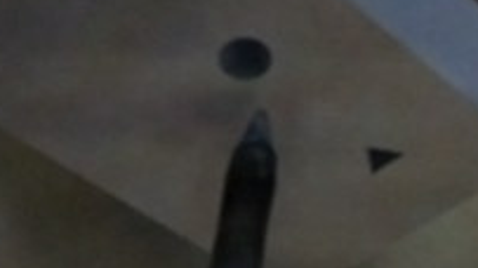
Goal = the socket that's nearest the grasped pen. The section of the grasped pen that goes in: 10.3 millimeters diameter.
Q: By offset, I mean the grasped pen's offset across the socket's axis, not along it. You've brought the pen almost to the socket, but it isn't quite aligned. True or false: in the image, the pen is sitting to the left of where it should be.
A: False

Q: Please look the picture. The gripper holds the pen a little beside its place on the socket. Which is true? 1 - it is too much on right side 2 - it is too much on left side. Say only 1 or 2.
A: 1

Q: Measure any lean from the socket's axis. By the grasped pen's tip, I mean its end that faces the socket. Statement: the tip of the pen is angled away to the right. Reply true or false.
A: true

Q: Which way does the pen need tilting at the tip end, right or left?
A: Left

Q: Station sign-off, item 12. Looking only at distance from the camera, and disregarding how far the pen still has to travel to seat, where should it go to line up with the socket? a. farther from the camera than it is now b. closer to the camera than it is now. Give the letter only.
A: b

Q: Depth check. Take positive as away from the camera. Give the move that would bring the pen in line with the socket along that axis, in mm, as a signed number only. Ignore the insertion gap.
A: -9.4
